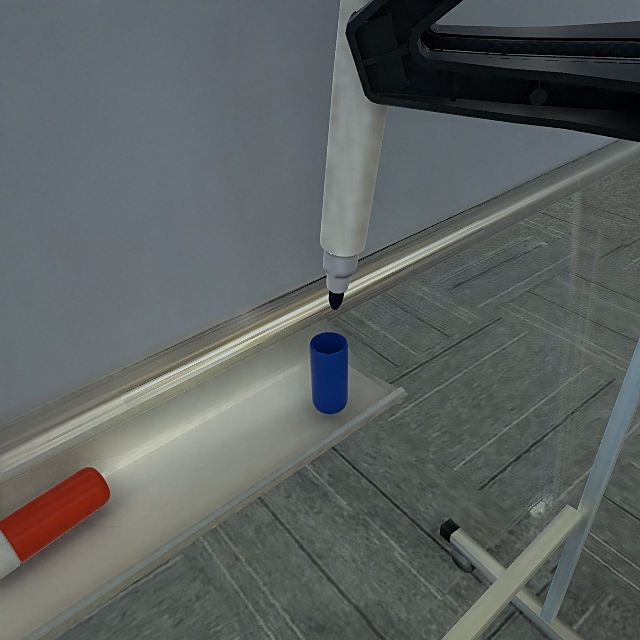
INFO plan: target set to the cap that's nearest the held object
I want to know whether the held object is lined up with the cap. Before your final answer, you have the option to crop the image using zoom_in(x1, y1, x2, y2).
zoom_in(230, 190, 440, 400)
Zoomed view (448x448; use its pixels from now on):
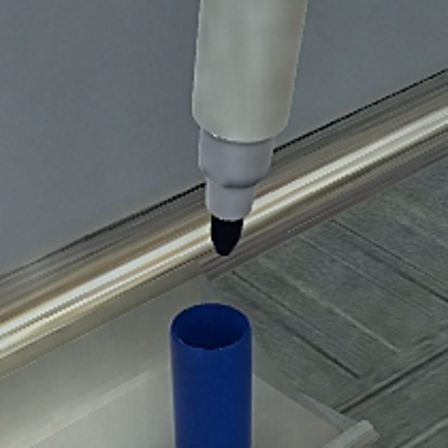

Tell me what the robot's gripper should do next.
Tilt the held object's upper end 5° left and 6° farther from the camera, pivoting on its bottom. Shift the held object 1.6 mm left. Then push it straight in.
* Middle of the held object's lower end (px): (223, 253)
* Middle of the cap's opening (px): (210, 326)
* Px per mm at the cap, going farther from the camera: 4.8
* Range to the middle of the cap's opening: 15.5 cm
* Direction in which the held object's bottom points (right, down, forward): [-0.08, 0.75, 0.66]
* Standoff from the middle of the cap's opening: 11.9 mm
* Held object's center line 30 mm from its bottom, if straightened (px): (223, 23)
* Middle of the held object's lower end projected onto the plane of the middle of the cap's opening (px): (222, 331)
